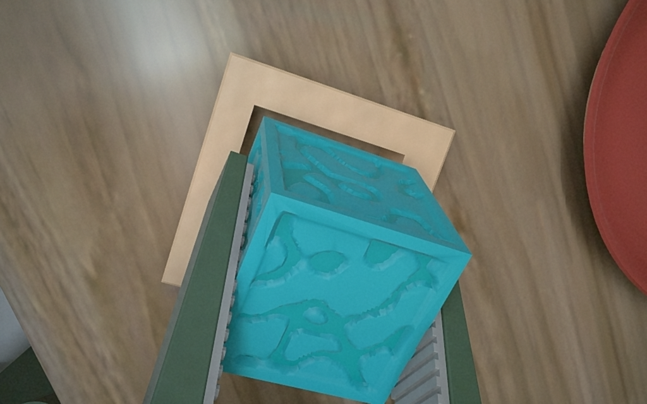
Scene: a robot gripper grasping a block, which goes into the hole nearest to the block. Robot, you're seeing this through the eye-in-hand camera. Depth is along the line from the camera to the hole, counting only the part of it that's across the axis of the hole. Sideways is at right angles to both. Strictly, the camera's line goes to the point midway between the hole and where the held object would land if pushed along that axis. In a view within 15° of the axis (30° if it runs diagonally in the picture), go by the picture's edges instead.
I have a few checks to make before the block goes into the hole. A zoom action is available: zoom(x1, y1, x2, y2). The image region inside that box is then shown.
zoom(170, 30, 520, 380)
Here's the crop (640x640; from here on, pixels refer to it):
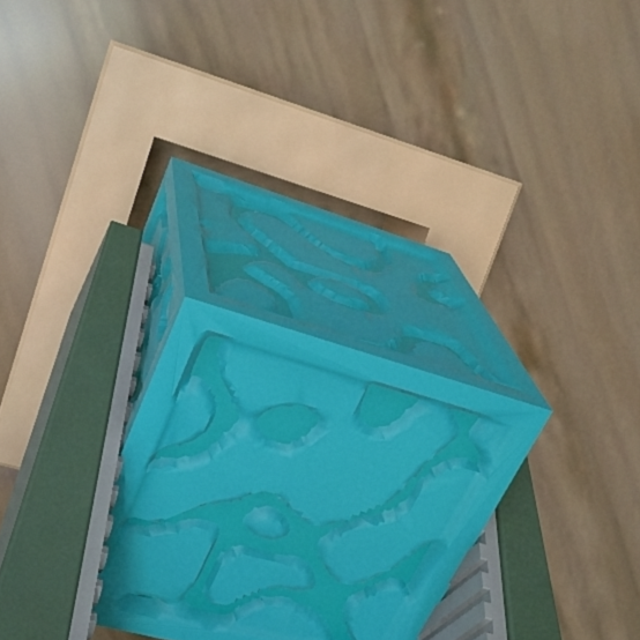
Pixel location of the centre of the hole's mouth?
[249, 321]
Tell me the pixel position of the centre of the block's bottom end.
[259, 335]
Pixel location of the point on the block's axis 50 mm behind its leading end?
[299, 515]
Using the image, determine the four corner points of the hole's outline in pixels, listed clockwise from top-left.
[154, 136], [429, 228], [335, 487], [66, 415]
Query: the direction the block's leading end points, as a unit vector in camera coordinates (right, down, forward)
[-0.12, -0.45, 0.88]
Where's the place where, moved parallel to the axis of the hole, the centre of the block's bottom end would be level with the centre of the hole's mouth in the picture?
[251, 320]
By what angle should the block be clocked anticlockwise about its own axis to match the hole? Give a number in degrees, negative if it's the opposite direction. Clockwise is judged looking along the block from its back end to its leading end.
2
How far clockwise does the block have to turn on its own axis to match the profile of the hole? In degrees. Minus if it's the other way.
-2
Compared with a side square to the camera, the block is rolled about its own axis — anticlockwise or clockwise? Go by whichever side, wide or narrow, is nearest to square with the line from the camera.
clockwise
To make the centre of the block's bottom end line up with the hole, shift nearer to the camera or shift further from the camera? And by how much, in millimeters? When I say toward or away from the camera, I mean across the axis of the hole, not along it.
0.0 mm
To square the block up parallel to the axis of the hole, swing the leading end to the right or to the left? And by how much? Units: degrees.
left, 7 deg
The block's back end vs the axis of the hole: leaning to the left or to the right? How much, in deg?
left, 7 deg
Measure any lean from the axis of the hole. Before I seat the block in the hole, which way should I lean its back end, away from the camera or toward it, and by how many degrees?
Toward the camera, by 12 degrees.
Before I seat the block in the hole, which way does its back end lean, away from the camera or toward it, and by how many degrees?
Away from the camera, by 12 degrees.
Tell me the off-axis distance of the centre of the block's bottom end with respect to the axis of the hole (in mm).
0.4 mm
